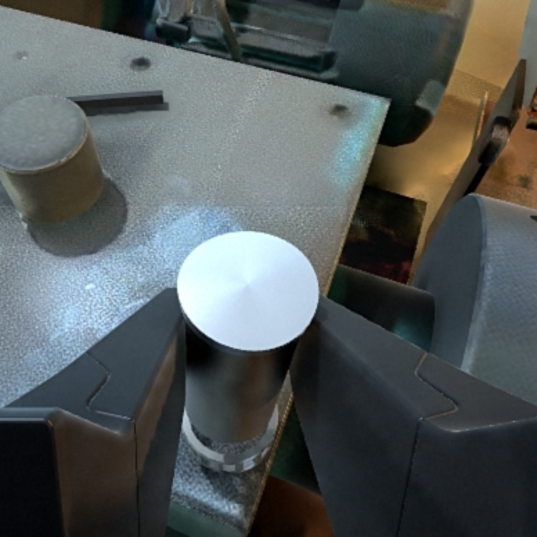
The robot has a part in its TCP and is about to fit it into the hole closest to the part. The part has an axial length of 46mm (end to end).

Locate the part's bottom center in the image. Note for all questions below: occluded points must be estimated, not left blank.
x=228, y=398

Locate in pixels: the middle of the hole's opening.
x=228, y=412

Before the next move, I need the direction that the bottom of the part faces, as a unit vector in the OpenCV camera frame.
[-0.02, 0.60, 0.80]

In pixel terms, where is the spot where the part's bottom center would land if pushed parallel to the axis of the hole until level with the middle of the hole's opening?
x=229, y=422

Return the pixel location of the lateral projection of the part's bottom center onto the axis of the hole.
x=228, y=386

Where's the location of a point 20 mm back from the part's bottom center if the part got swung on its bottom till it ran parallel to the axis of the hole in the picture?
x=228, y=367

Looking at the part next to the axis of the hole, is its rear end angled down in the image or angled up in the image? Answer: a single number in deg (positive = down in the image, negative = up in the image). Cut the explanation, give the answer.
-5

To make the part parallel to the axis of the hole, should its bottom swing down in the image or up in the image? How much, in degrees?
5 degrees up

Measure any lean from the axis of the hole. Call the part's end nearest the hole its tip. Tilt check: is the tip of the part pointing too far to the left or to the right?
left

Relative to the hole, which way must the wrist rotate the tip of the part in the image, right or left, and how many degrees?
Right, 4 degrees

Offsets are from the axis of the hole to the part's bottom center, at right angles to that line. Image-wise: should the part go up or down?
Up

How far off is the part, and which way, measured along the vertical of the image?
2.6 mm toward the bottom
